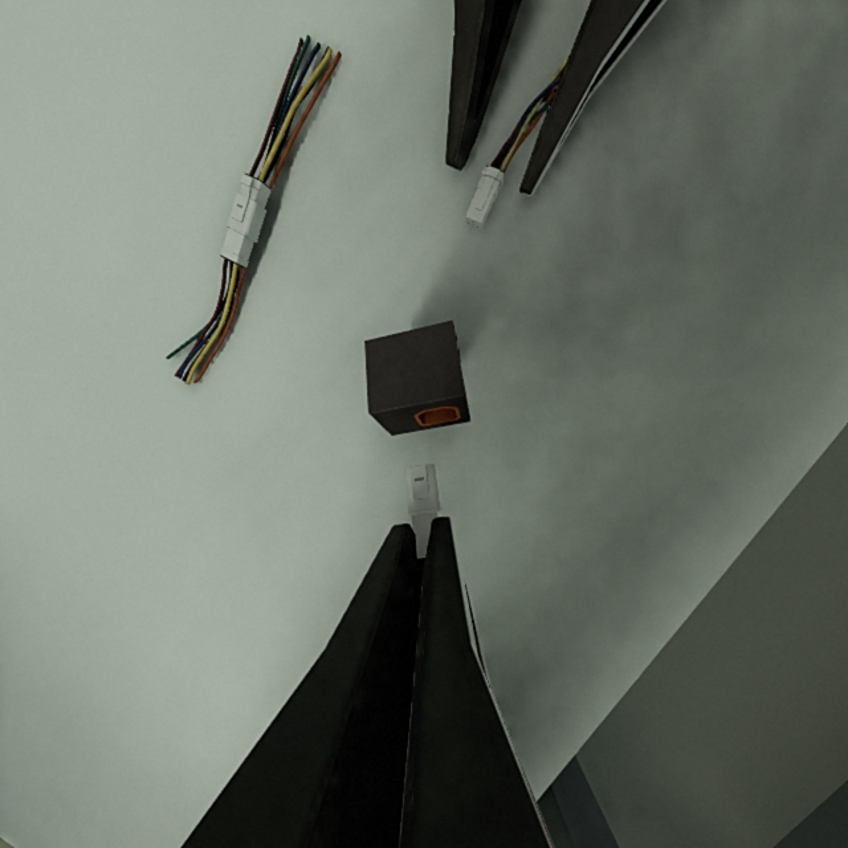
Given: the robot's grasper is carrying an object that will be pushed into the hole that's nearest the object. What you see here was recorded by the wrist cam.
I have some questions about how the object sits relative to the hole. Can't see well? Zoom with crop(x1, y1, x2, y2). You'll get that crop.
crop(360, 380, 570, 590)
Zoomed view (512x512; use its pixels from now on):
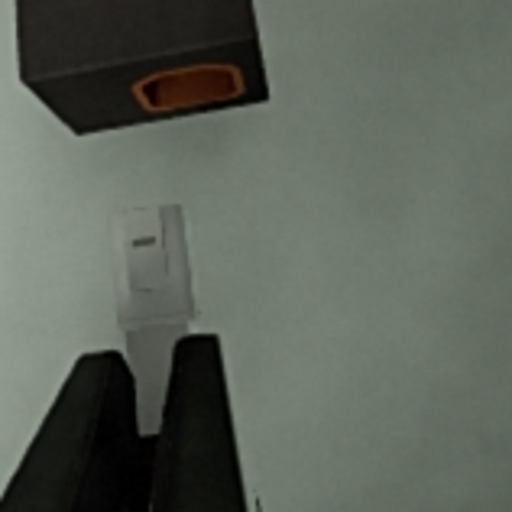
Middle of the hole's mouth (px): [189, 89]
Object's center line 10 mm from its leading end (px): [156, 292]
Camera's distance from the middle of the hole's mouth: 9.6 cm
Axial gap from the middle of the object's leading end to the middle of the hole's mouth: 14.3 mm
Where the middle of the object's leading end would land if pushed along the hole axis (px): [137, 112]
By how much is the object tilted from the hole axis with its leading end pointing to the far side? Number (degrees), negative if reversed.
-1.4
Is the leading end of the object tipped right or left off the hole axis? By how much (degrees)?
0.2° right
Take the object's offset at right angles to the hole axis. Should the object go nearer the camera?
Yes
